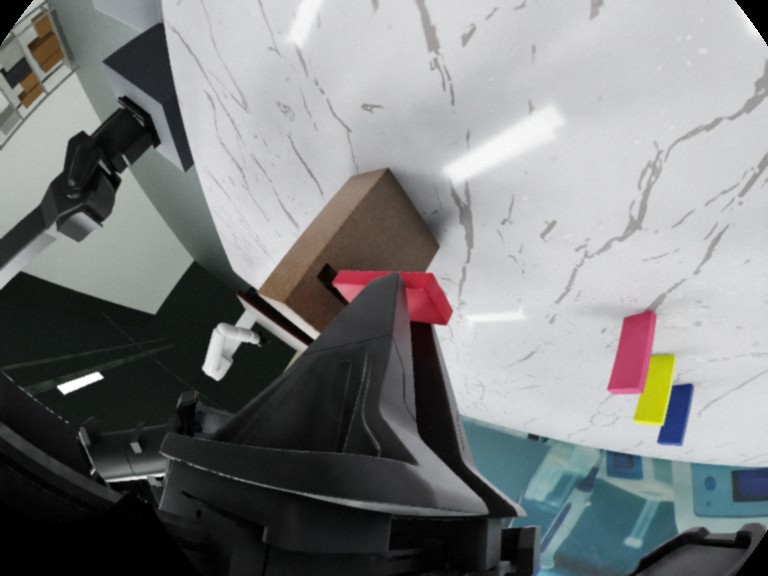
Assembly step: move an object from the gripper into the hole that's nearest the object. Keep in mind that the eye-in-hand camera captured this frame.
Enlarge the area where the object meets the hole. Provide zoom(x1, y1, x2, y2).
zoom(260, 220, 450, 410)
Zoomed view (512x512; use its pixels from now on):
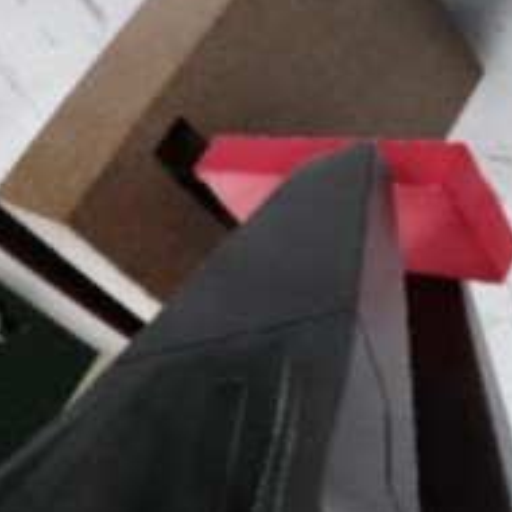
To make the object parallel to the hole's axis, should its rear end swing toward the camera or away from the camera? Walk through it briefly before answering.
Leading end at [239, 194]
30 mm back along its center line: [395, 208]
If it were straight, that would be at [381, 225]
The difference has a component of 12.1 px away from the camera
At about 5.27 px/mm, that's 12.1 / 5.27 = 2.3 mm
Its rear end leans asin(2.3 / 30) = 4° that way, so its leading end points toward the camera
Final answer: toward
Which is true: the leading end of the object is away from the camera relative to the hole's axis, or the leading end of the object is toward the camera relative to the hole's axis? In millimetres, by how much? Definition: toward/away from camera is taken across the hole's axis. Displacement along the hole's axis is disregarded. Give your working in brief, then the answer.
Leading end at [239, 194], hole at [206, 176]
Gap along the axis ≈ 11.4 mm
Pushed straight in, it lands at [197, 185]
Its miss has a component of 6.9 px toward the camera
Scale that way ≈ 5.0 px/mm
Offset = 6.9 / 5.0 = 1.4 mm
Final answer: 1.4 mm toward
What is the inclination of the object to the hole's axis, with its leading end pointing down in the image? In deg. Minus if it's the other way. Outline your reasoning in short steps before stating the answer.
Leading end at [239, 194]
30 mm back along its center line: [395, 208]
If it were straight, that would be at [381, 225]
The difference has a component of 18.7 px up in the image
At about 7.85 px/mm, that's 18.7 / 7.85 = 2.4 mm
Its rear end leans asin(2.4 / 30) = 5° that way, so its leading end points down in the image
Final answer: 5
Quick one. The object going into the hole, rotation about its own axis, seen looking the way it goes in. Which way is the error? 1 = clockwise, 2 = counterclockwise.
1
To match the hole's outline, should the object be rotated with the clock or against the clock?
against
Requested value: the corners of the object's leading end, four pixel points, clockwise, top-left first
[215, 134], [283, 218], [262, 250], [190, 168]
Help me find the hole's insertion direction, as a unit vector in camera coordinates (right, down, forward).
[-0.68, -0.12, 0.72]
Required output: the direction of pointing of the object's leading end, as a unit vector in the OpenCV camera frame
[-0.75, -0.05, 0.66]
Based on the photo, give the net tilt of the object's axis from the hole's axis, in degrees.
6
